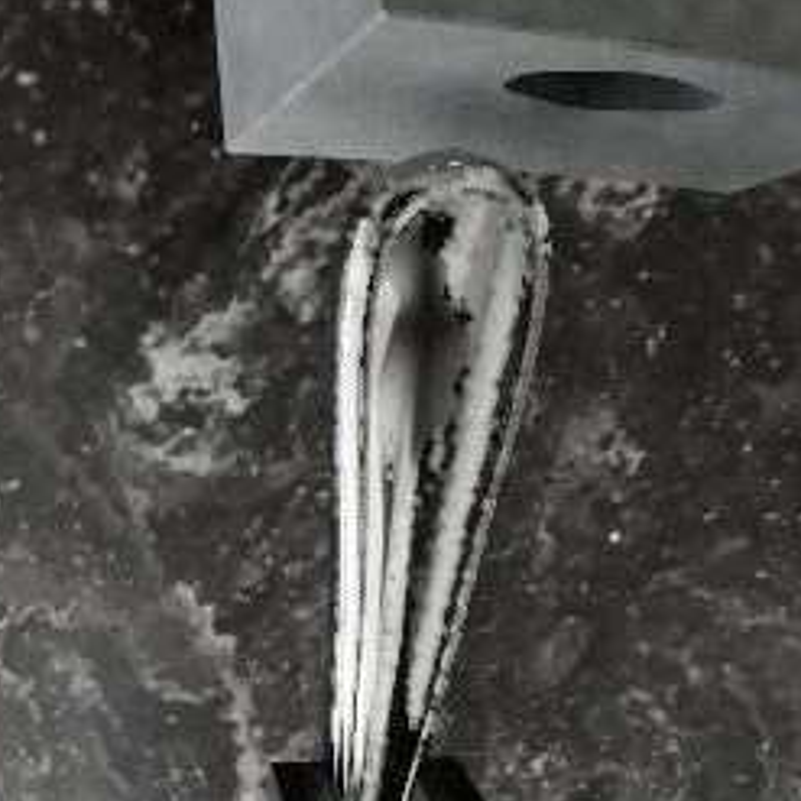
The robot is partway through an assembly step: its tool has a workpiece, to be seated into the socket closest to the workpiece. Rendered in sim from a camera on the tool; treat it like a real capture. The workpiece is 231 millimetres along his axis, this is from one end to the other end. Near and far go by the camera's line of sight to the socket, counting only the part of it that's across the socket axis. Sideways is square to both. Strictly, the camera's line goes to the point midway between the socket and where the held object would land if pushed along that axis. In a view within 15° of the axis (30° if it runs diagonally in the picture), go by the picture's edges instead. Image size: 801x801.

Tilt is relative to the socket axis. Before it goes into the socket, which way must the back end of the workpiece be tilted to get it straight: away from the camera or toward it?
The back end must be tilted 30° toward the camera.
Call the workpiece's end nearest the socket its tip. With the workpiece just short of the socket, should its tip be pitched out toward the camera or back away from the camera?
Back away from the camera
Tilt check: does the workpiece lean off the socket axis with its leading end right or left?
right
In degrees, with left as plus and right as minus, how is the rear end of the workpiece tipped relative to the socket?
+12°
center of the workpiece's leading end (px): (457, 152)
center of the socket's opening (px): (617, 92)
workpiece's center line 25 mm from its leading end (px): (430, 394)
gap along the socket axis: 6 mm
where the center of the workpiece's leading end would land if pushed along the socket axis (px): (450, 86)
